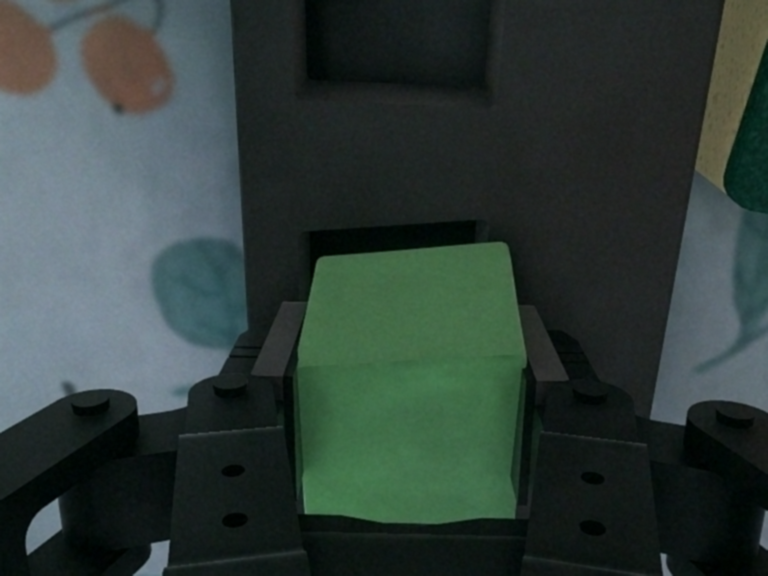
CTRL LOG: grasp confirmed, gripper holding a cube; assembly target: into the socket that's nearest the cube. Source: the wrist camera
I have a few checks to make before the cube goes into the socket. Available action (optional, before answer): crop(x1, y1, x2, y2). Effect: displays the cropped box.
crop(170, 40, 580, 450)
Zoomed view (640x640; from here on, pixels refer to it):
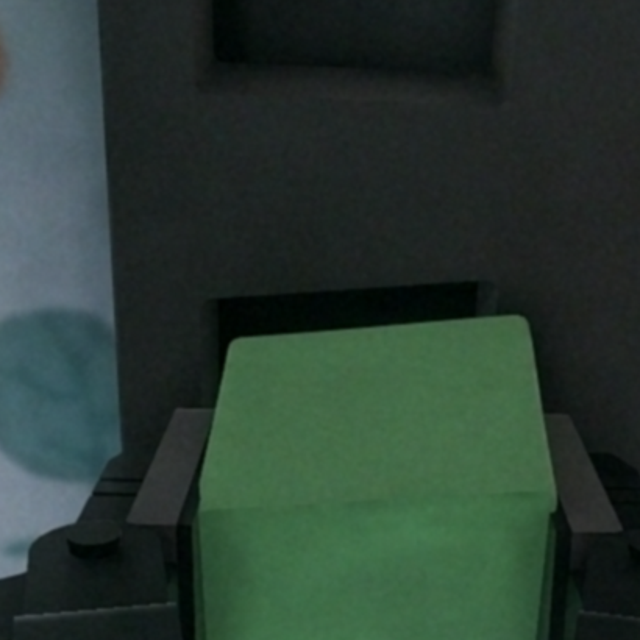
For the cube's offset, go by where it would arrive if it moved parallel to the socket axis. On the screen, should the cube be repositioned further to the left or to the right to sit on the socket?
It should be repositioned further to the left.
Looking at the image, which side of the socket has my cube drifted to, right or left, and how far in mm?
Right, 4.1 mm
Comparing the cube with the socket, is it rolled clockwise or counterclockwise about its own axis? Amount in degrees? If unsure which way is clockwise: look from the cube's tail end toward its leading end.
Counterclockwise, 1.5 deg
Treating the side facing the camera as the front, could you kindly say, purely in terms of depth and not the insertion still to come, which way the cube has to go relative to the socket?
Toward the front
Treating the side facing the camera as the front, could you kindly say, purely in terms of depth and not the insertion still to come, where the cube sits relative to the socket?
Behind it
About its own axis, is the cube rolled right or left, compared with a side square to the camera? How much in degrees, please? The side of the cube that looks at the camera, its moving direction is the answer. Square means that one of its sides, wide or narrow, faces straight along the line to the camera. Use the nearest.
Right, 1.1 deg
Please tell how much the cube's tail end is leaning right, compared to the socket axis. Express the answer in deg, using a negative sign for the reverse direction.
-0.6
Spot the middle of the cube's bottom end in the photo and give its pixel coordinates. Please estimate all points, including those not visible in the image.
(376, 439)
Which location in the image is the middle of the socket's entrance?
(345, 414)
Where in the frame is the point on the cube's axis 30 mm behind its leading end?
(378, 581)
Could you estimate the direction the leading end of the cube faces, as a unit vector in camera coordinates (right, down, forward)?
[0.02, -0.49, 0.87]
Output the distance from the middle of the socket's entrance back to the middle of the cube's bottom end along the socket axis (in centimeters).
0.31 cm
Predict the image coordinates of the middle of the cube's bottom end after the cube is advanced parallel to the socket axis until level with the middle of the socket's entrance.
(376, 429)
